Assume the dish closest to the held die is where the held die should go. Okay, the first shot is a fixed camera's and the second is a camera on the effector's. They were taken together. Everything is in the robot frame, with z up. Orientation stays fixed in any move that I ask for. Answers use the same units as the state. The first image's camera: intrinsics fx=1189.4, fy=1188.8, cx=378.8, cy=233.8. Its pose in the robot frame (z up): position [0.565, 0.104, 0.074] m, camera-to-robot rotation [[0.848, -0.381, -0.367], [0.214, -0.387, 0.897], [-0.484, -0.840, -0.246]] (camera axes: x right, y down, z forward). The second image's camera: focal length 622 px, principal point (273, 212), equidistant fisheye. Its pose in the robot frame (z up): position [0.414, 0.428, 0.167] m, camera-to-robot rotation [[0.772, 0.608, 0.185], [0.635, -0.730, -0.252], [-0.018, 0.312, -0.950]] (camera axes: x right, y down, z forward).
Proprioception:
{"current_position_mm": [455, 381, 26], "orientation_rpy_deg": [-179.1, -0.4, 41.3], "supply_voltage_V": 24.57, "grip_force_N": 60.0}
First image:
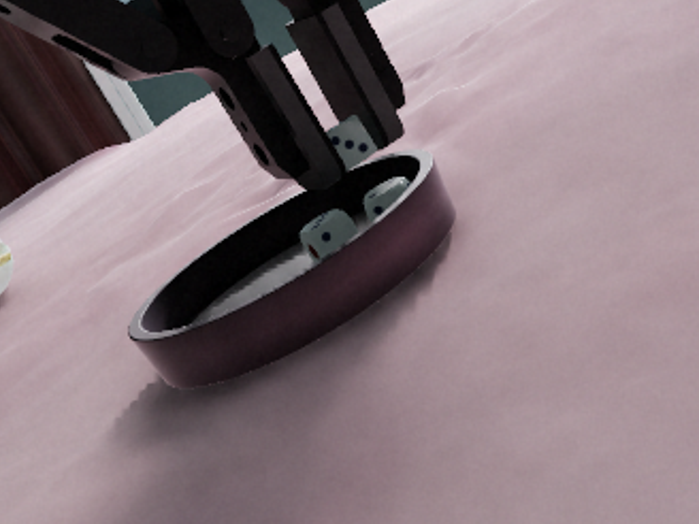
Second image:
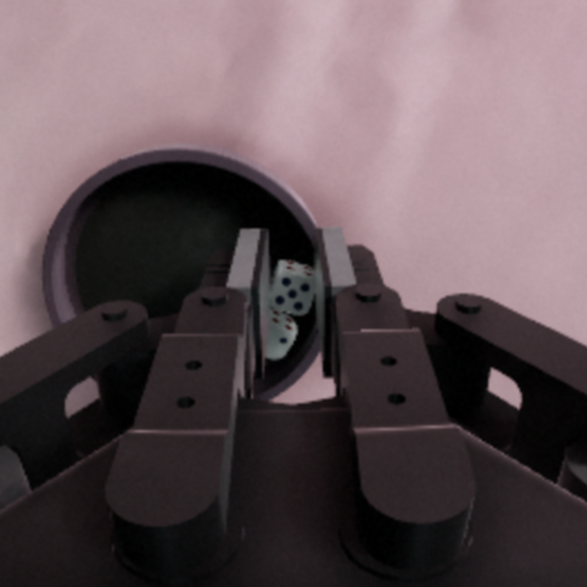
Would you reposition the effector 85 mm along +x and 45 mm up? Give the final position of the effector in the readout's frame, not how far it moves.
[540, 381, 71]

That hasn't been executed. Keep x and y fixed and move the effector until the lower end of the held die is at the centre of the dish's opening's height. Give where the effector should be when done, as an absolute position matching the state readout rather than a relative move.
[455, 381, 22]
